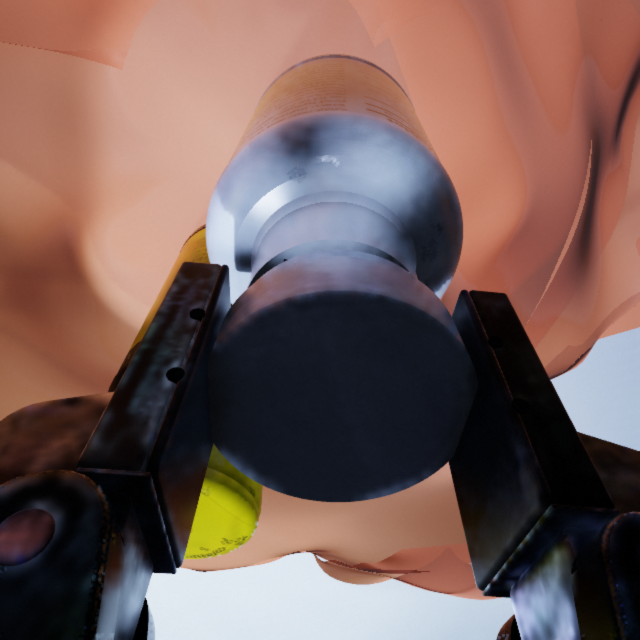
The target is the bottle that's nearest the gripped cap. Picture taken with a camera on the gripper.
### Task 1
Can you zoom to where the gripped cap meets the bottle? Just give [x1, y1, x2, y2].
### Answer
[190, 190, 510, 510]
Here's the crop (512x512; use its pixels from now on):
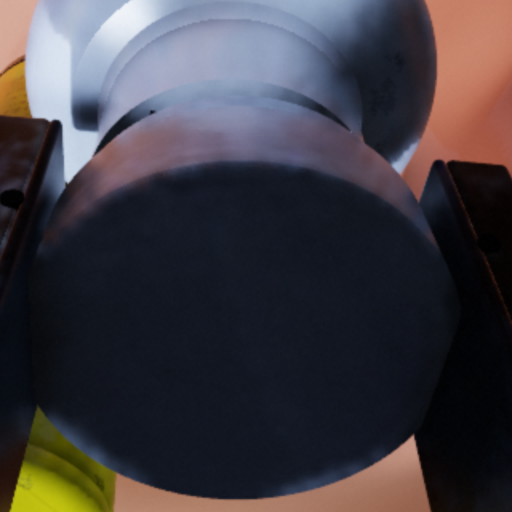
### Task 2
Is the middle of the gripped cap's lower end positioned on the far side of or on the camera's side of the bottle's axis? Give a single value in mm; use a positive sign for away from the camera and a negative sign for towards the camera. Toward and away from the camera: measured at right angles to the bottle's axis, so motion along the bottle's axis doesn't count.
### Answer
2.2
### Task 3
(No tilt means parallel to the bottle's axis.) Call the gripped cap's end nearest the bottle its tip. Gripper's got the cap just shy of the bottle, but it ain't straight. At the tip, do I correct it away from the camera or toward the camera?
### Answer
Toward
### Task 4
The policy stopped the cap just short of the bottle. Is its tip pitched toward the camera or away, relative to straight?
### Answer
Its tip is pitched away from the camera.
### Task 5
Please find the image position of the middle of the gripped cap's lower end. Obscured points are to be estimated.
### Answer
(234, 253)
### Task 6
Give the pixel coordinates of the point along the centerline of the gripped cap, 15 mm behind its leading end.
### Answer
(237, 348)
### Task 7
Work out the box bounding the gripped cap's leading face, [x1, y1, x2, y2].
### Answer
[66, 95, 404, 376]
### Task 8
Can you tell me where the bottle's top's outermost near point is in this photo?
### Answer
(228, 77)
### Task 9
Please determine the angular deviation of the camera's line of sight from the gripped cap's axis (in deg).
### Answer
35.0 deg
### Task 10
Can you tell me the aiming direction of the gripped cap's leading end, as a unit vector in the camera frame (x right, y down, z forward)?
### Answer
[0.01, -0.52, 0.85]
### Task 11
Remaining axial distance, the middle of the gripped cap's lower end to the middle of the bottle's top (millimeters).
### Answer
5.3 mm
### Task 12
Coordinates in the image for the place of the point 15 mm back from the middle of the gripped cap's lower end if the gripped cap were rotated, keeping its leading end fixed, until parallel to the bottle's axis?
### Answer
(234, 363)
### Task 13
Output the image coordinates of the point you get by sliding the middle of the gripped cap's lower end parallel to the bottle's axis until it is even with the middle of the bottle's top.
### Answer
(234, 221)
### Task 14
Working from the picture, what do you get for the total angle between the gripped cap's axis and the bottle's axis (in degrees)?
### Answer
7.6 deg
